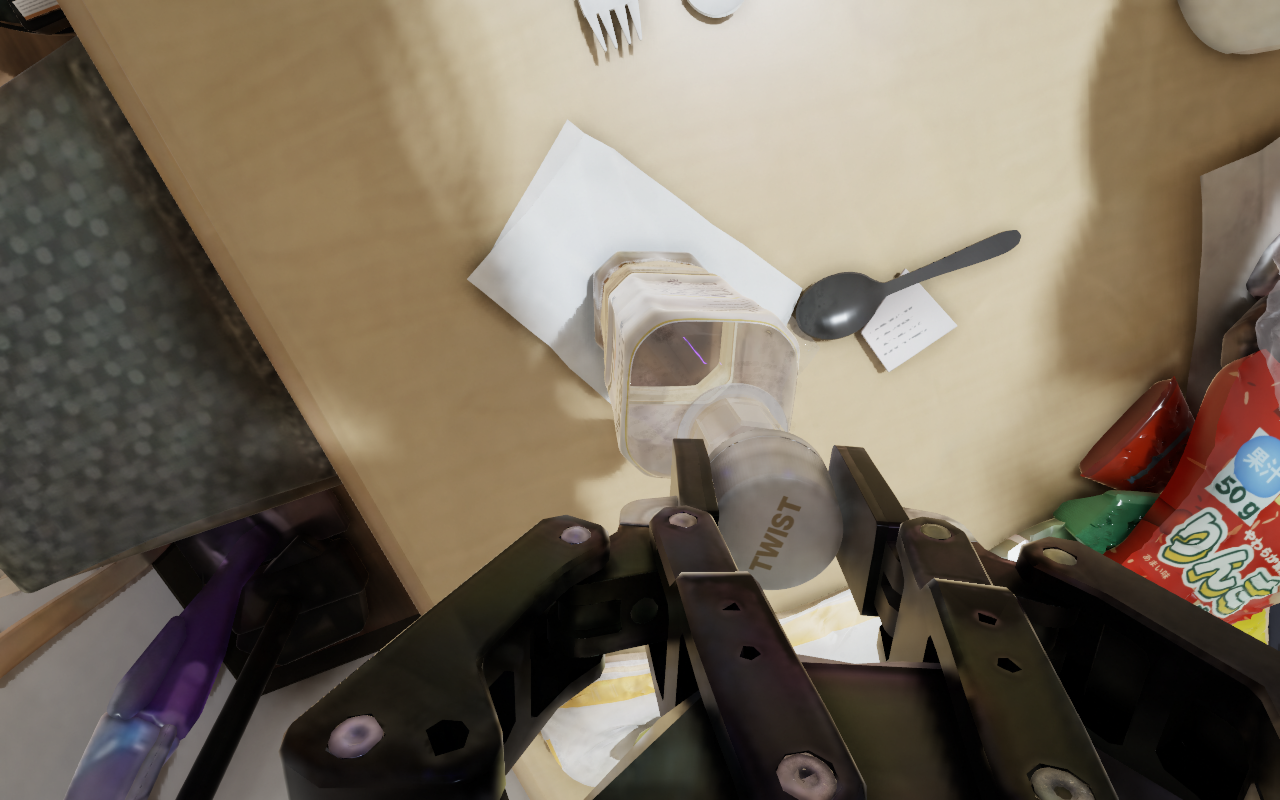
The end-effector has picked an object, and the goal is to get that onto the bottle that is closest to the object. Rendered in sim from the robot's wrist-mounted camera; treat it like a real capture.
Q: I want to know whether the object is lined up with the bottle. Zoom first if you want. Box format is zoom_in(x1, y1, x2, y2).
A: zoom_in(620, 380, 840, 600)
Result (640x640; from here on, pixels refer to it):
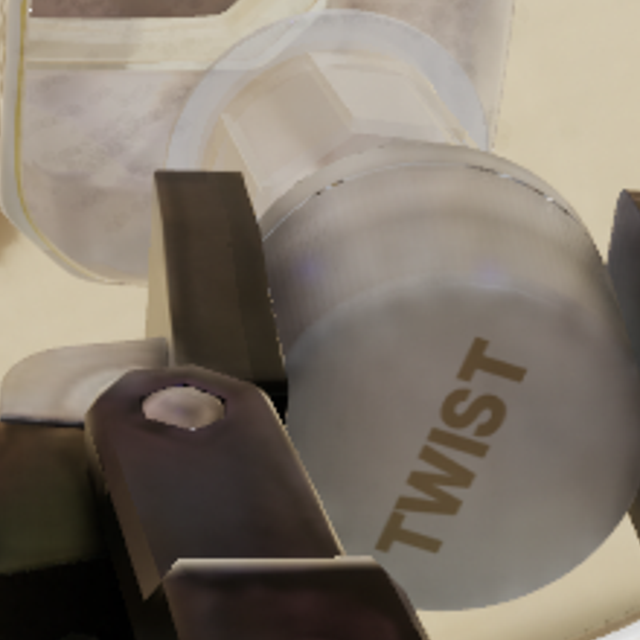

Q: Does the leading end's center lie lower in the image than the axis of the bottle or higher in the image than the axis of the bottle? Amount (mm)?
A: 0.2 mm lower

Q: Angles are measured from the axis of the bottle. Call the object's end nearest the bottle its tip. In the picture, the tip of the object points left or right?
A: right

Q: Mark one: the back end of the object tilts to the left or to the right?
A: left
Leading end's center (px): (413, 316)
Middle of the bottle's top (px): (379, 253)
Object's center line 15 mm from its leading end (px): (440, 409)
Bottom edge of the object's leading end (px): (402, 480)
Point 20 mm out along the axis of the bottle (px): (444, 356)
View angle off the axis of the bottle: 29 deg
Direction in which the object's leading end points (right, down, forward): [0.02, -0.36, 0.93]

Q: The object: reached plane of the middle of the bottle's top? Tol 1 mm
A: No
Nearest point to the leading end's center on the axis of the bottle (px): (417, 313)
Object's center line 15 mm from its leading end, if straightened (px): (467, 402)
